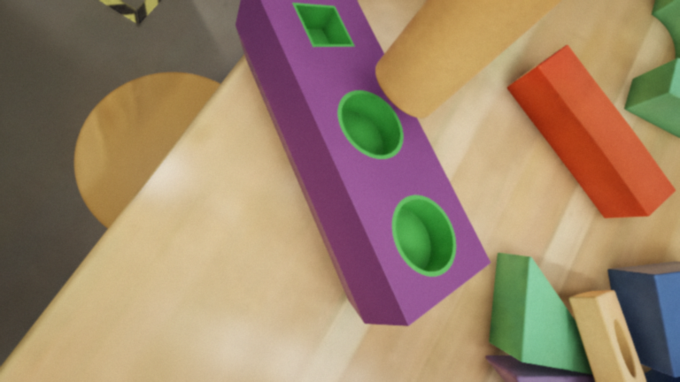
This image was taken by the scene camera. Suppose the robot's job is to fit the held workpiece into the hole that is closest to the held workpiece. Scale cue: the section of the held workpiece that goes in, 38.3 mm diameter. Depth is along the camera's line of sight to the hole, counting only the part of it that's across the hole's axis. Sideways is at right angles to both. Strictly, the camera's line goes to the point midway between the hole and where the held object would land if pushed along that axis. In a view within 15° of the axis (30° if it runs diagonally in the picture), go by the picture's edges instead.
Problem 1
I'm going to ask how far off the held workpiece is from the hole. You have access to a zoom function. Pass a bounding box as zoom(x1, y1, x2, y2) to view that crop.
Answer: zoom(290, 0, 520, 230)
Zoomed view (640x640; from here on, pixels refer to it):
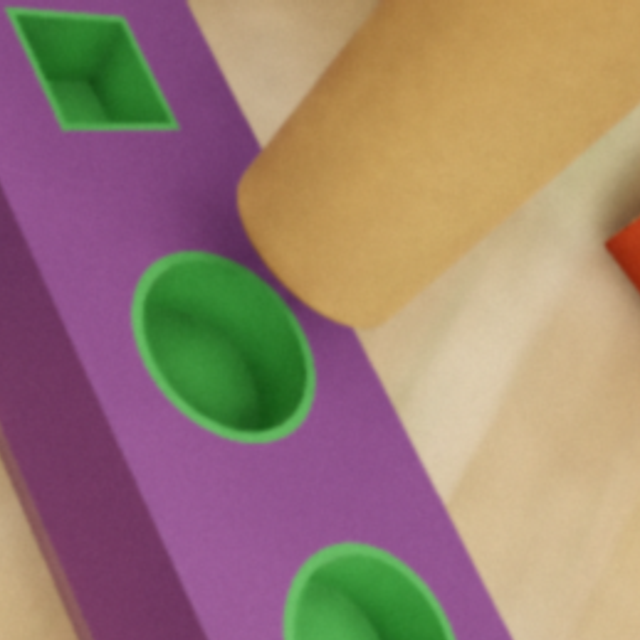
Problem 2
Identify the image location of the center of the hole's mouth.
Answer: [228, 344]
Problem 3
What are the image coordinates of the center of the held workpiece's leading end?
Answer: [316, 248]
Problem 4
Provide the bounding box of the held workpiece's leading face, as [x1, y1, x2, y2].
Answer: [234, 168, 392, 332]
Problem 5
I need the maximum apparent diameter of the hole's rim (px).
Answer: 194
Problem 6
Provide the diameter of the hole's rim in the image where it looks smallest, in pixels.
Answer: 134
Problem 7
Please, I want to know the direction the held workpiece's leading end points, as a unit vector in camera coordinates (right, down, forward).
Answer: [-0.51, 0.44, 0.74]
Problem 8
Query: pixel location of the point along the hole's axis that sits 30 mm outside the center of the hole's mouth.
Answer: [317, 259]
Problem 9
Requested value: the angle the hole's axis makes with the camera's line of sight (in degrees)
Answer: 47
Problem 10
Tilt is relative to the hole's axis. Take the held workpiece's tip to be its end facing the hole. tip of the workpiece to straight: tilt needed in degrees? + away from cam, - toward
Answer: +8°
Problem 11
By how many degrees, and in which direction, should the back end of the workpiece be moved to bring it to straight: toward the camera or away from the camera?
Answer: 8°, toward the camera
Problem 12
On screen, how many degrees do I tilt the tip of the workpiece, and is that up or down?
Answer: 2°, up
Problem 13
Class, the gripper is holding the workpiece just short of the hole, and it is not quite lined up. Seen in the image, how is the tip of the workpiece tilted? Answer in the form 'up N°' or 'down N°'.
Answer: down 2°
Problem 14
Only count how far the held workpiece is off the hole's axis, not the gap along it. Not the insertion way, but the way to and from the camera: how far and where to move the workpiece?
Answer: 3.9 mm closer to the camera
